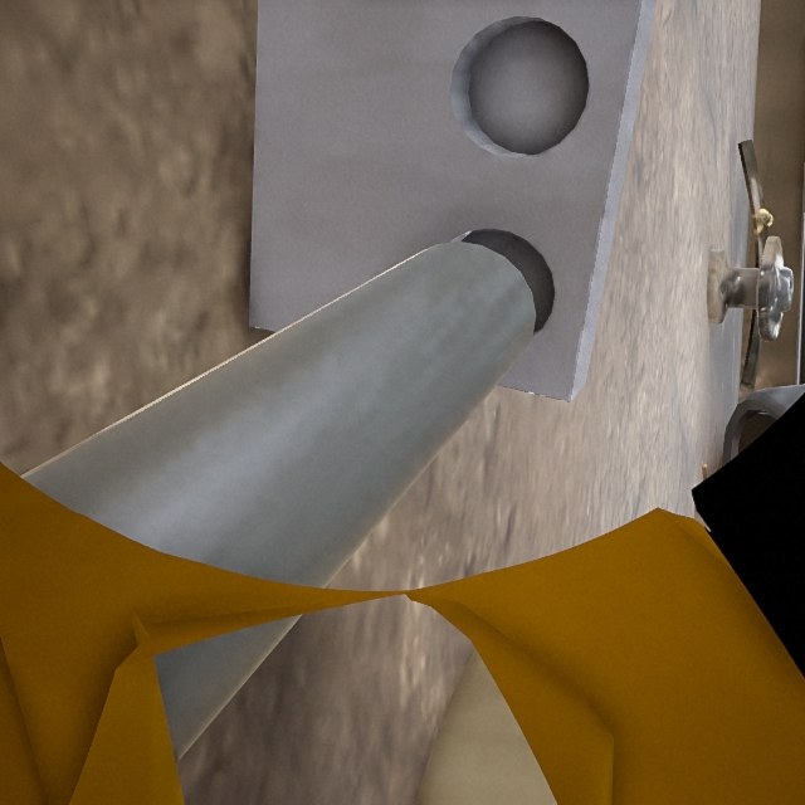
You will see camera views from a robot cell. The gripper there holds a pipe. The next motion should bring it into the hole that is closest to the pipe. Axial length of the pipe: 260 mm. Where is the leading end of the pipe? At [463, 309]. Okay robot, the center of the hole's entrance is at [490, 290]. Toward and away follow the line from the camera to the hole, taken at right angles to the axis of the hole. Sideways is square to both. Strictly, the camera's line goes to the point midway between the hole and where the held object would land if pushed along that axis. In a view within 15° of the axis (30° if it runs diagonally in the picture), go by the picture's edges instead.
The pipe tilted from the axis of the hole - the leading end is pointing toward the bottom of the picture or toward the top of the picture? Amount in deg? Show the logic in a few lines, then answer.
Leading end at [463, 309]
50 mm back along its center line: [341, 409]
If it were straight, that would be at [328, 390]
The difference has a component of 22.8 px toward the bottom of the picture
At about 7.72 px/mm, that's 22.8 / 7.72 = 3.0 mm
Its tail end leans asin(3.0 / 50) = 3° that way, so its leading end points toward the top of the picture
Answer: up, 3°
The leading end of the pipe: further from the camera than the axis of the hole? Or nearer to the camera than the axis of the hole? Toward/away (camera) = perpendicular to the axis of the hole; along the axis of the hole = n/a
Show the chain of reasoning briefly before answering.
Leading end at [463, 309], hole at [490, 290]
Gap along the axis ≈ 30.4 mm
Pushed straight in, it lands at [514, 279]
Its miss has a component of 25.9 px nearer to the camera
Scale that way ≈ 4.47 px/mm
Offset = 25.9 / 4.47 = 5.8 mm
Answer: nearer
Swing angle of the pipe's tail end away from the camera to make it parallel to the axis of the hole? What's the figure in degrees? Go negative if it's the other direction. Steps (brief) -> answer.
Leading end at [463, 309]
50 mm back along its center line: [341, 409]
If it were straight, that would be at [328, 390]
The difference has a component of 1.4 px nearer to the camera
At about 6.38 px/mm, that's 1.4 / 6.38 = 0.2 mm
Its tail end leans asin(0.2 / 50) = 0° that way
Answer: 0
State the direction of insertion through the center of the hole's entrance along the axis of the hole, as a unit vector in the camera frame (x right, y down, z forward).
[0.41, -0.30, 0.86]
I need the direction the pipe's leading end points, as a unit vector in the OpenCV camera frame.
[0.38, -0.35, 0.86]
